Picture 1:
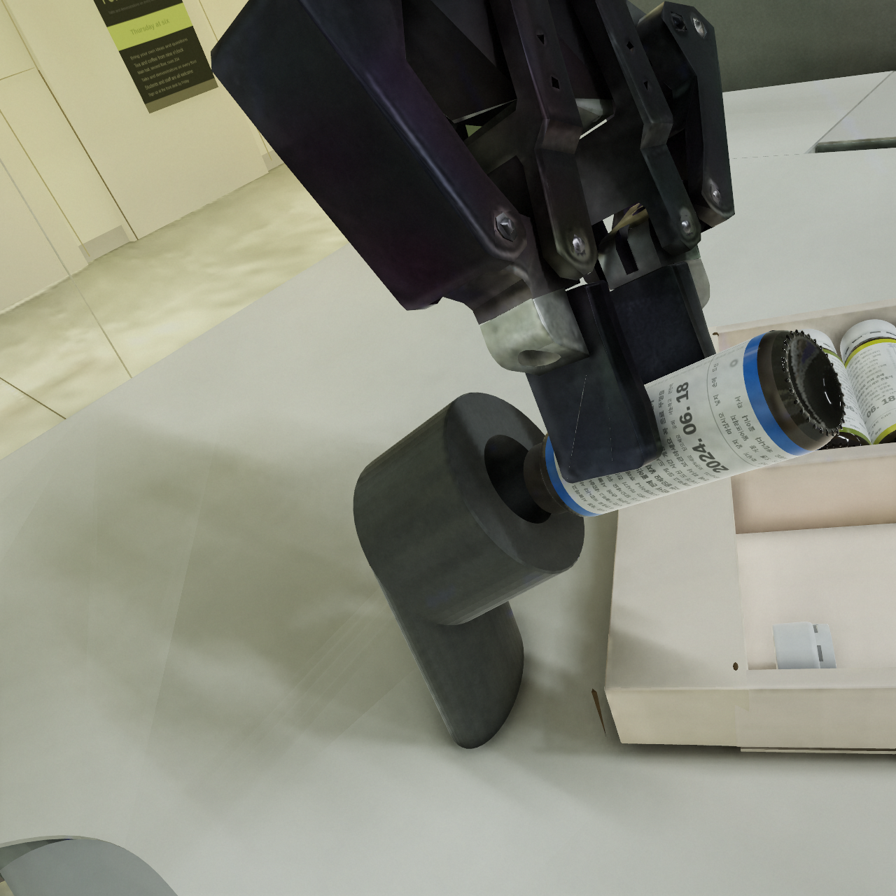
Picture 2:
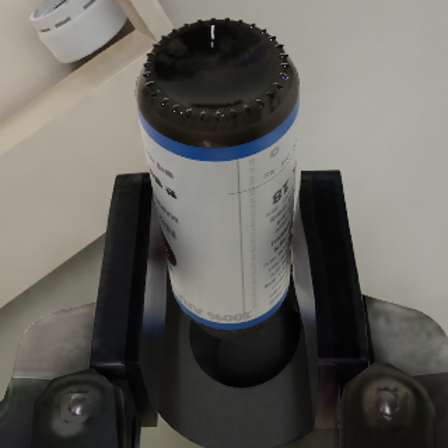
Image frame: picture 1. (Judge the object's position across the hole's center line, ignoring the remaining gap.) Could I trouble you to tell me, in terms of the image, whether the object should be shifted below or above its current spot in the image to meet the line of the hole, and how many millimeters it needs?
Above, 4.1 mm
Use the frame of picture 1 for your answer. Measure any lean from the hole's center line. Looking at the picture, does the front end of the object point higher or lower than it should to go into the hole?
higher
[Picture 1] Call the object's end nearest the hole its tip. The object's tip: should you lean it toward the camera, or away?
toward
